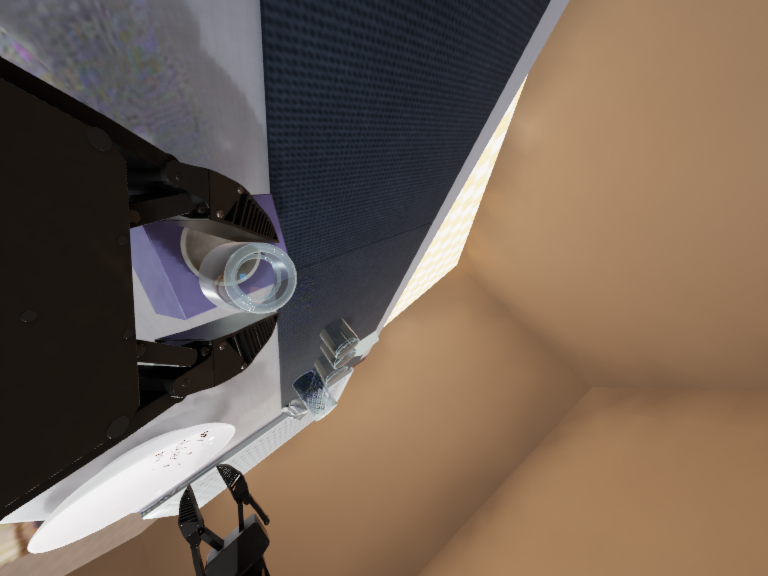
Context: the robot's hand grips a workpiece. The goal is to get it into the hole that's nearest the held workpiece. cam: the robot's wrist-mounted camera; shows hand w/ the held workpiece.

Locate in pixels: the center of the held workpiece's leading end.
(240, 276)
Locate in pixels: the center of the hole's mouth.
(226, 248)
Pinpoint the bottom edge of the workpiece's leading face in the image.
(242, 310)
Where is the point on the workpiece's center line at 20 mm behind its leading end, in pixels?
(250, 277)
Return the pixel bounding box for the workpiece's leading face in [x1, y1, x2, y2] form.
[198, 242, 274, 310]
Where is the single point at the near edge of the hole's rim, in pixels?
(185, 246)
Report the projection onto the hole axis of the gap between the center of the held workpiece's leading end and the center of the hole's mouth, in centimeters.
1.39
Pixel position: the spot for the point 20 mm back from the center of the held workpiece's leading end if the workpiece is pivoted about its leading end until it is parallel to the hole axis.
(257, 277)
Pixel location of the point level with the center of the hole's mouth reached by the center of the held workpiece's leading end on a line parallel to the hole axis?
(229, 276)
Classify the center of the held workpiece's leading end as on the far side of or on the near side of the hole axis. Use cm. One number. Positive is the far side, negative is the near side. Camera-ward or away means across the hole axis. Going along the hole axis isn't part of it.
0.09
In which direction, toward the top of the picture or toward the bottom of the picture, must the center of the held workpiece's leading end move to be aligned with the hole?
up
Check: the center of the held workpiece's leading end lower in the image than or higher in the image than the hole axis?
lower
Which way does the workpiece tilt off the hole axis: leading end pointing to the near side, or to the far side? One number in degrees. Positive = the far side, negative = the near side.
12
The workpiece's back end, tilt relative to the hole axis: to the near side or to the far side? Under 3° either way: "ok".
near side
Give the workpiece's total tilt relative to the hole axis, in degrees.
12
